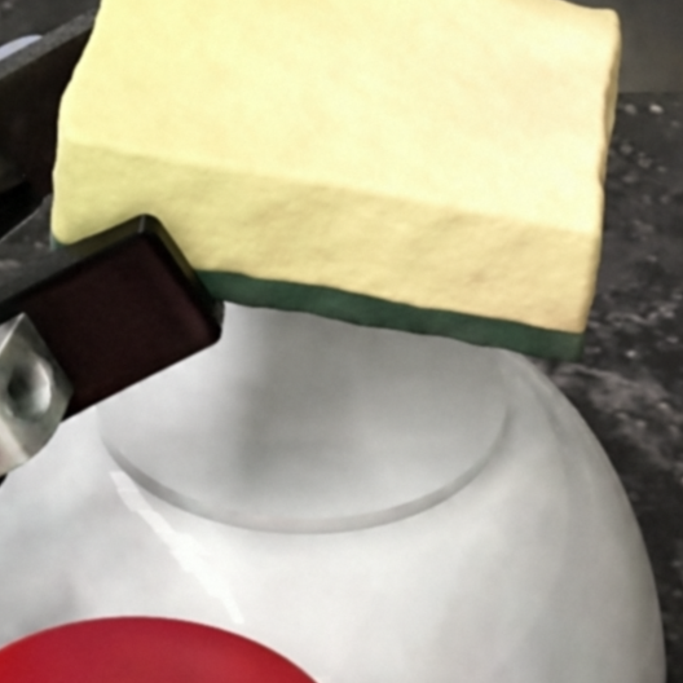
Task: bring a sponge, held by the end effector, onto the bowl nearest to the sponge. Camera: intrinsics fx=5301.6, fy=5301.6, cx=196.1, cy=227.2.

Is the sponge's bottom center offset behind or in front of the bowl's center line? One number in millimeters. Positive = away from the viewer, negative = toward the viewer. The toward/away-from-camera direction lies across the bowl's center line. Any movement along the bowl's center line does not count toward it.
-2.6

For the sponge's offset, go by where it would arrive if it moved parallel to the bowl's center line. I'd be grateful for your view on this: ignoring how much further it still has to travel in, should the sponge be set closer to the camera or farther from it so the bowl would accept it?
farther

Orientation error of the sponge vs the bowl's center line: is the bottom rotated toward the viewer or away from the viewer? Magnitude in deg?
toward, 4 deg

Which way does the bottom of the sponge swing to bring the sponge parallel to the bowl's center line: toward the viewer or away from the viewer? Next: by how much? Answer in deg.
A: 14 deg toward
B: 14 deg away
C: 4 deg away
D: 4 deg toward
C

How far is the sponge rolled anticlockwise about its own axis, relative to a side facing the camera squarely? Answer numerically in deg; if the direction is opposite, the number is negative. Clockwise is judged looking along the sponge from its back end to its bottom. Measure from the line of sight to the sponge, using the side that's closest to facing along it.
-1

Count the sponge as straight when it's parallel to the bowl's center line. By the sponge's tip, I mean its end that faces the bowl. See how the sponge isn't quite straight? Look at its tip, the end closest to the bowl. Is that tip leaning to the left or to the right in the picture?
Left

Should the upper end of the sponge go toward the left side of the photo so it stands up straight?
Yes

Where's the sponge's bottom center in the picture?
(334, 199)

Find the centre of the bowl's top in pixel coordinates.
(300, 390)

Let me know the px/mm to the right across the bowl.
6.5

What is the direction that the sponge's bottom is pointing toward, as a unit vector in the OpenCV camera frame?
[-0.13, 0.84, 0.52]

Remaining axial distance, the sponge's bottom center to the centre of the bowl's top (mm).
38.1 mm

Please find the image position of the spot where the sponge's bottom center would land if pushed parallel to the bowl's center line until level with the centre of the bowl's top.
(328, 402)

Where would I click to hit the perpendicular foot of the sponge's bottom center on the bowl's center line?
(305, 188)

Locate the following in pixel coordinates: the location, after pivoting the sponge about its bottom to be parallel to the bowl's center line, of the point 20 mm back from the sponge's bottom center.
(338, 88)
